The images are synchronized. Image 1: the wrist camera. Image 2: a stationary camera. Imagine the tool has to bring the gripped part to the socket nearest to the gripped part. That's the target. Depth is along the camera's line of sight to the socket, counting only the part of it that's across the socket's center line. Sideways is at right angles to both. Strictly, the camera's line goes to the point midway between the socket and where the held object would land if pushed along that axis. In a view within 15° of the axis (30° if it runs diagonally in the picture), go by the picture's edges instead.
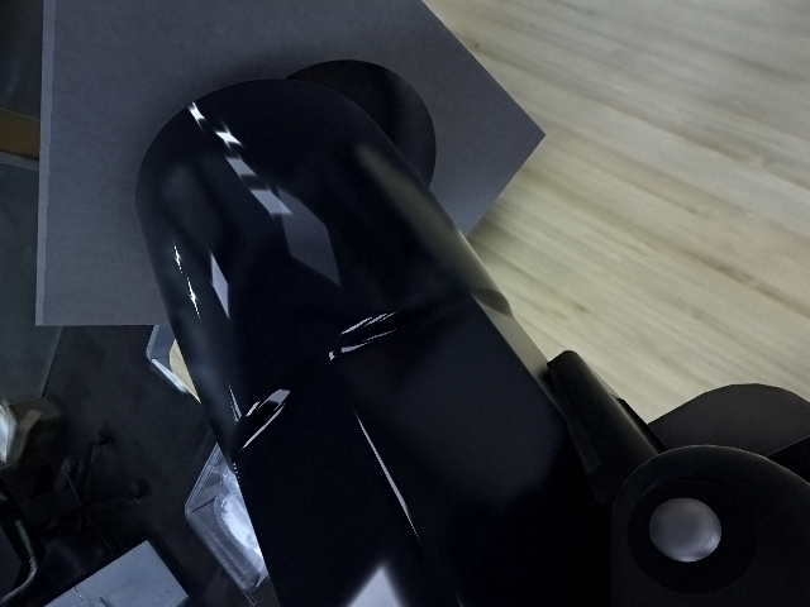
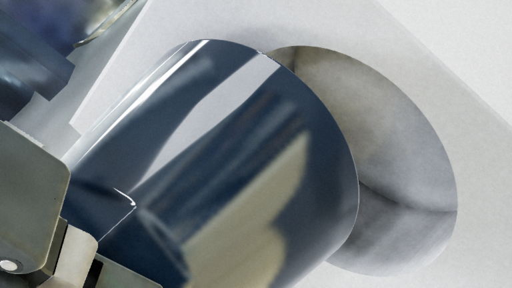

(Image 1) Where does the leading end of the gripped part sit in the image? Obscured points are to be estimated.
[290, 216]
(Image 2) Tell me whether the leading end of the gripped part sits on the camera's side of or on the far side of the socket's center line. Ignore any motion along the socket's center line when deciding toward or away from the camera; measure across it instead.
far side
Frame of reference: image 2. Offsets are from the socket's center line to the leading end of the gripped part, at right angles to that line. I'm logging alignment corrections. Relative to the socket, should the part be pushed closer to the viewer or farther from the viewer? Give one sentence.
It should be pushed closer to the viewer.
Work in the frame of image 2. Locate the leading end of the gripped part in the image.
[249, 153]
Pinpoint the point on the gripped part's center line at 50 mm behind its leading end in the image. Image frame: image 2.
[149, 242]
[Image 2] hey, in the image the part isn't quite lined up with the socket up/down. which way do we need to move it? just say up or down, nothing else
down
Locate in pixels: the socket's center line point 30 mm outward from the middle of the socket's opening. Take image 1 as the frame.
[383, 237]
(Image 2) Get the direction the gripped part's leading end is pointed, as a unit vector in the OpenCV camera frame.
[0.55, -0.50, 0.67]
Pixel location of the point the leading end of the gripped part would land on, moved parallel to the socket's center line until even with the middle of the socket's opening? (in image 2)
[270, 133]
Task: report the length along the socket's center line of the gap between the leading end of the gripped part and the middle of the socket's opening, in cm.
1.2 cm
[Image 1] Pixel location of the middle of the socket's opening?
[345, 187]
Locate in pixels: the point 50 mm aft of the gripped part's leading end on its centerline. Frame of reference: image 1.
[356, 335]
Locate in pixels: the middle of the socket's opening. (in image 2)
[339, 164]
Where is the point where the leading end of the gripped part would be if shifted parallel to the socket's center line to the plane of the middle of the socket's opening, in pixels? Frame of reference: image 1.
[278, 196]
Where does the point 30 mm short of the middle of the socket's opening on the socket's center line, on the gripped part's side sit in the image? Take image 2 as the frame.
[284, 218]
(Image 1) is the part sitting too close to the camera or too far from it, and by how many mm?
too close to the camera, 12 mm
